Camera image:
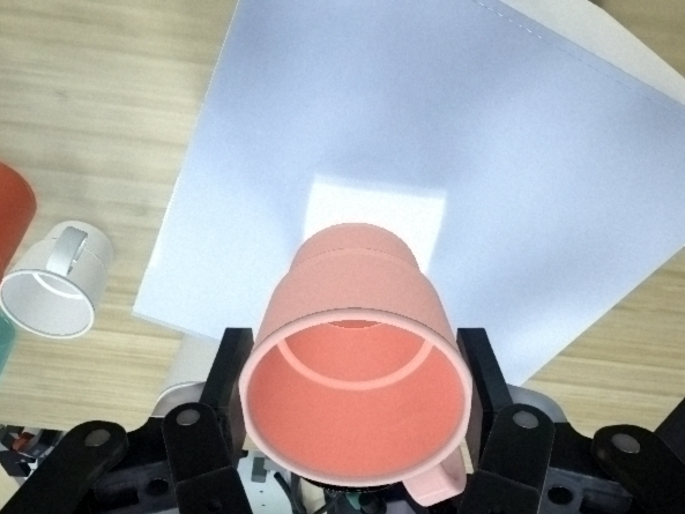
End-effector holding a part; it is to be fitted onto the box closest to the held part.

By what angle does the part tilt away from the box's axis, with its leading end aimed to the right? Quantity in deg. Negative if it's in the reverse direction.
-1
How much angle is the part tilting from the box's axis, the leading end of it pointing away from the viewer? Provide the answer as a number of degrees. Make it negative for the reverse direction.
10
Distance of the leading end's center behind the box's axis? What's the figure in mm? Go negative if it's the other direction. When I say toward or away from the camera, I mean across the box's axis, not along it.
7.3
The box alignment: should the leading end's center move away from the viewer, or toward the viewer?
toward
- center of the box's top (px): [409, 249]
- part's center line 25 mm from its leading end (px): [354, 318]
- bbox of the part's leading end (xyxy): [290, 220, 418, 329]
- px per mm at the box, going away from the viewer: 2.2
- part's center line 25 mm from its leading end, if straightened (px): [354, 327]
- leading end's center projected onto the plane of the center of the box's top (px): [353, 269]
